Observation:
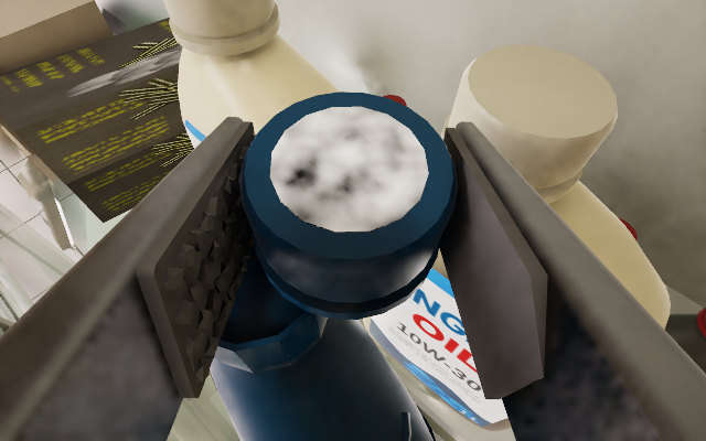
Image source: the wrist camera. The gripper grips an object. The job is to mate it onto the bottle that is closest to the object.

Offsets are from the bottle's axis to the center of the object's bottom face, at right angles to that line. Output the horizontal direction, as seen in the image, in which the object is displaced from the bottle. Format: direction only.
right
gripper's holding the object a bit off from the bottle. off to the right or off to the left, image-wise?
to the right
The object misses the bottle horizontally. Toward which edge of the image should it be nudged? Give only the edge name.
left
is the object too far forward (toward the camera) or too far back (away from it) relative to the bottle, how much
too far back, 2 mm
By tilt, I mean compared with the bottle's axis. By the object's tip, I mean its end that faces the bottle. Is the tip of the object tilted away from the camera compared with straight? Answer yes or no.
yes
